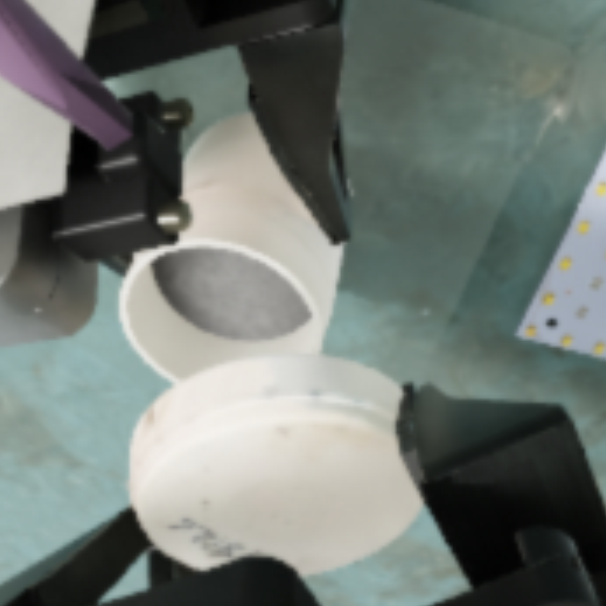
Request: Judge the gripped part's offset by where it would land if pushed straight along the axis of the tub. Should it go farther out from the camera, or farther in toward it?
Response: Farther out from the camera, 6 mm.

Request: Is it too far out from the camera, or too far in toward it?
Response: Too far in toward the camera, 6 mm.

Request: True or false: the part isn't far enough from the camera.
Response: True

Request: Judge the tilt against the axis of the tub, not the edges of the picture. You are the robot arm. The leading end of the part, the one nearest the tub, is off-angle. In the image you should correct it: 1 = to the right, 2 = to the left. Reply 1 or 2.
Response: 1

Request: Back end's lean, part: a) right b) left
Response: a

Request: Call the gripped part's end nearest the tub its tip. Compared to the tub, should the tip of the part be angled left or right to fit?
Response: Right.

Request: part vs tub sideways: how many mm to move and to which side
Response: 21 mm, left

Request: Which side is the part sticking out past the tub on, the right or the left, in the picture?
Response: right
